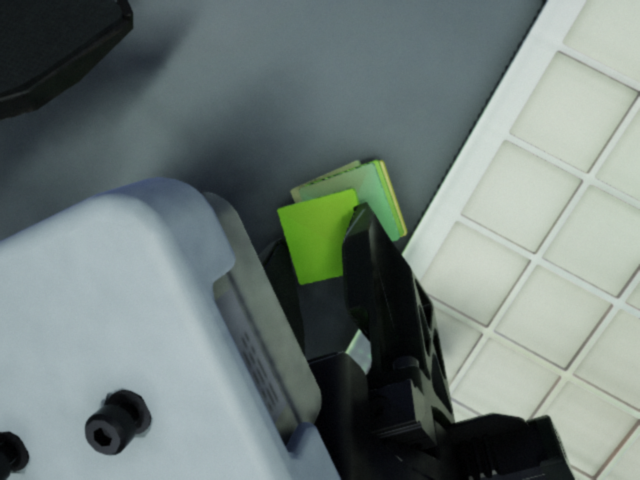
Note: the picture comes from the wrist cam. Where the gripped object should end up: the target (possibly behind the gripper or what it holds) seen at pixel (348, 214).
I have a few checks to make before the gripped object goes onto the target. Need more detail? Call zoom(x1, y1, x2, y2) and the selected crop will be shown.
zoom(240, 100, 450, 310)
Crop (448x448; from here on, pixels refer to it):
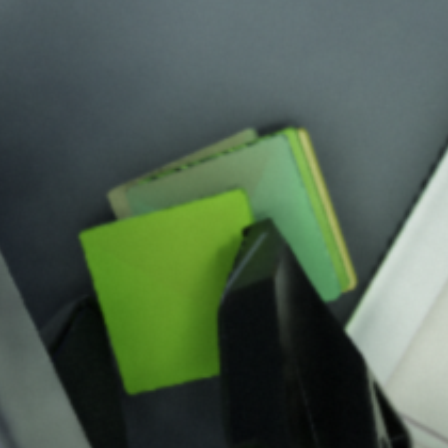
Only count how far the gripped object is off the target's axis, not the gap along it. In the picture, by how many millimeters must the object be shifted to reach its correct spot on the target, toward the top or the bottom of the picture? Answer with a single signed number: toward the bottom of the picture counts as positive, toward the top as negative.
-7 mm
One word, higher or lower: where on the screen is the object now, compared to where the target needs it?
lower
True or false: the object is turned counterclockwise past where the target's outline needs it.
False
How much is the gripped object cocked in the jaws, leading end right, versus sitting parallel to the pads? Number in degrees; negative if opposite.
-1
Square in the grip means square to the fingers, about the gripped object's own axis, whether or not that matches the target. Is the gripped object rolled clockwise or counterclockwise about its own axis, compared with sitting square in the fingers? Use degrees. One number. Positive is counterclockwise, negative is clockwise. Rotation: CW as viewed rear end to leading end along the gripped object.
-6
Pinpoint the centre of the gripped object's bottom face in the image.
(187, 290)
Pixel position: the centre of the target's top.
(231, 243)
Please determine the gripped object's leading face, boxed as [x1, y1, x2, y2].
[84, 186, 292, 389]
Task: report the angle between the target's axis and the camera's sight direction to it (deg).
14°
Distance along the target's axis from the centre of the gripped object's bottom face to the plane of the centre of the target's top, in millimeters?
Unclear from nearly end-on: roughly 0 to 11 mm. A look from the side would settle it.
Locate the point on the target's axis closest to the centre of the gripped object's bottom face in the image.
(228, 247)
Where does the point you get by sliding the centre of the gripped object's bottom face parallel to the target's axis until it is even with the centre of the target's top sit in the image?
(191, 286)
